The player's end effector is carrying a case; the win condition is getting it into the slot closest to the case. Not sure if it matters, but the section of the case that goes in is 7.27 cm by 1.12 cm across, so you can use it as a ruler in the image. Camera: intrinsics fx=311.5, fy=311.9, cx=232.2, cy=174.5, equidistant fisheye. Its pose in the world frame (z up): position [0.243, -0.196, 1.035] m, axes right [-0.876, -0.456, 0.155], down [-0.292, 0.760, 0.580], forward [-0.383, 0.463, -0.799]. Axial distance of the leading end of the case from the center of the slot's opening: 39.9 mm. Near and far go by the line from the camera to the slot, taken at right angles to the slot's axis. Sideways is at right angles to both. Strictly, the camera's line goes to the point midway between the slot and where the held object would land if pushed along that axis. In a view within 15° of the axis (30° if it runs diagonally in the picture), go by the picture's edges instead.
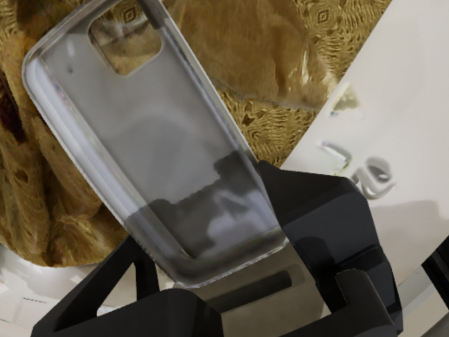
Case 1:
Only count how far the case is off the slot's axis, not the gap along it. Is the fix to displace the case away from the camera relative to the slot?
Yes
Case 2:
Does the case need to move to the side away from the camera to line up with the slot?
Yes
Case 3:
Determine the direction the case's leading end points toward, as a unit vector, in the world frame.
[-0.81, 0.54, 0.24]
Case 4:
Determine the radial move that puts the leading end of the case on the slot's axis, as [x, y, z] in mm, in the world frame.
[11.3, 14.7, -5.6]
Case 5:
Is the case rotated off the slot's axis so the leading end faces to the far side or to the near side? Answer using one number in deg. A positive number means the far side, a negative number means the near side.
-14
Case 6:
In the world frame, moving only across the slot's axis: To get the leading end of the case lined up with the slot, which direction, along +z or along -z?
-z
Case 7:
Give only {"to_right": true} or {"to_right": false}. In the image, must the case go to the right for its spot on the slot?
{"to_right": false}
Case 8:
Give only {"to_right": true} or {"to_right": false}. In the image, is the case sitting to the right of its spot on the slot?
{"to_right": true}
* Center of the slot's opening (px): x=237, y=298
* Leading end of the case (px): x=239, y=264
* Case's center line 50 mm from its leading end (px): x=187, y=194
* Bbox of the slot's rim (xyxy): [187, 268, 293, 324]
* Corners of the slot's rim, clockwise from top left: x=187, y=307, x=287, y=268, x=293, y=285, x=189, y=324
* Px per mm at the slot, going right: 1.5
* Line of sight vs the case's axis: 54°
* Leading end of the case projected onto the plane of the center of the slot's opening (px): x=264, y=295
